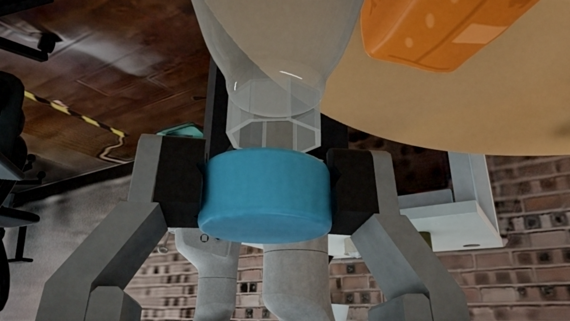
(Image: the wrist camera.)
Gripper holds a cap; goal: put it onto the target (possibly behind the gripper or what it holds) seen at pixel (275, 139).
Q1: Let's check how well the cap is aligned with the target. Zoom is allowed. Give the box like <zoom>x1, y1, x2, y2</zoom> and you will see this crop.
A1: <zoom>140, 60, 330, 250</zoom>
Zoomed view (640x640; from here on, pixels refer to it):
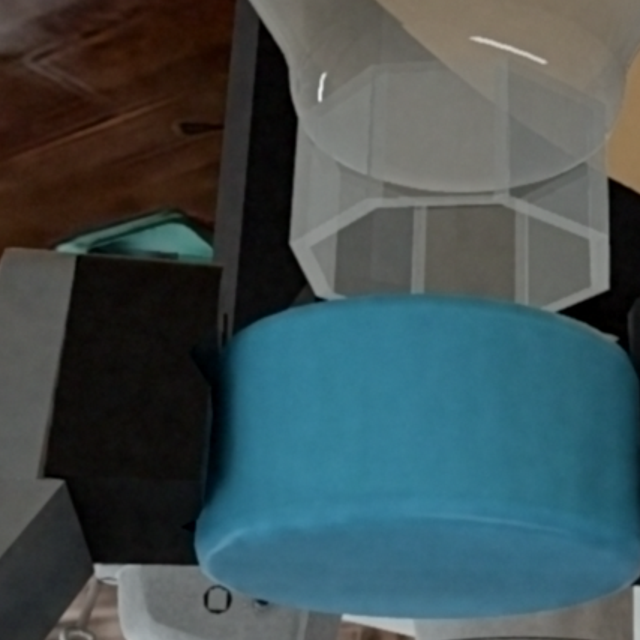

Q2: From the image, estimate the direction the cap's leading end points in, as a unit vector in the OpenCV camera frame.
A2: [0.00, -0.92, 0.39]

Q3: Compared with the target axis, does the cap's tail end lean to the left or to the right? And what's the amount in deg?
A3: 0 degrees

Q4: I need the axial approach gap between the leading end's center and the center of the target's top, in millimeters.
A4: 9.9 mm

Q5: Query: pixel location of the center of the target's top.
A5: (455, 267)

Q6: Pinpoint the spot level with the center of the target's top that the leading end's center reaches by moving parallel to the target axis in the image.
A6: (430, 253)

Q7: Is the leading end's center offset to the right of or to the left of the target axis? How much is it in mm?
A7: Left, 2.0 mm

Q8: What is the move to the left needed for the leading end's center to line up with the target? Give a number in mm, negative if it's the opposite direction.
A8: -2.0

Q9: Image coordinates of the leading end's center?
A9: (426, 375)

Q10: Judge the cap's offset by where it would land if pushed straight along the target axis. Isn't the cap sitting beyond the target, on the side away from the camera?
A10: No

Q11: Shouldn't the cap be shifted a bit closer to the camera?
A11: No

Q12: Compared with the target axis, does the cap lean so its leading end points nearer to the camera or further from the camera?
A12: Further

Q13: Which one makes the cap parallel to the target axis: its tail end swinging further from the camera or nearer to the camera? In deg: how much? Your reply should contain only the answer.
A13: Further, 2 degrees

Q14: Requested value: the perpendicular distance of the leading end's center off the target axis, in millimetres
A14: 3.2 mm
